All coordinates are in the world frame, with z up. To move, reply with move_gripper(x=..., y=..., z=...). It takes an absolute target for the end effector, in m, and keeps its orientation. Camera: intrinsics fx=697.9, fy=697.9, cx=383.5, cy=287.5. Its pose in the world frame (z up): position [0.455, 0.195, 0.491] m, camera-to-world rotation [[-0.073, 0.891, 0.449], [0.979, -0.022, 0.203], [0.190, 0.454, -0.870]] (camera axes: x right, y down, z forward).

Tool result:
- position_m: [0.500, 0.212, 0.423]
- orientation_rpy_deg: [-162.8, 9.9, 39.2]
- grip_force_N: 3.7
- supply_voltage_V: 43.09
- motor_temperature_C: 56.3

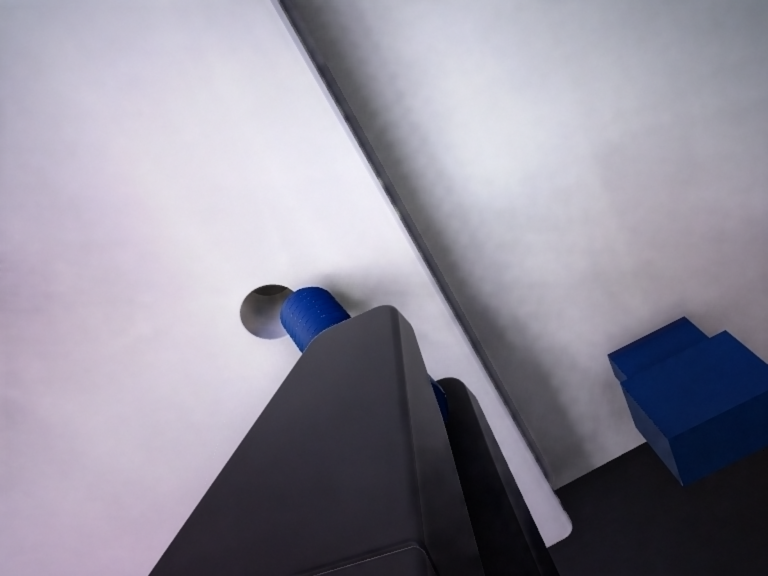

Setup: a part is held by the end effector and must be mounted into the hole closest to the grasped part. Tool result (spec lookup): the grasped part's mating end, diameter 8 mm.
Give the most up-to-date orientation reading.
[-162.8, 9.9, 39.2]

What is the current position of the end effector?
[0.500, 0.212, 0.423]
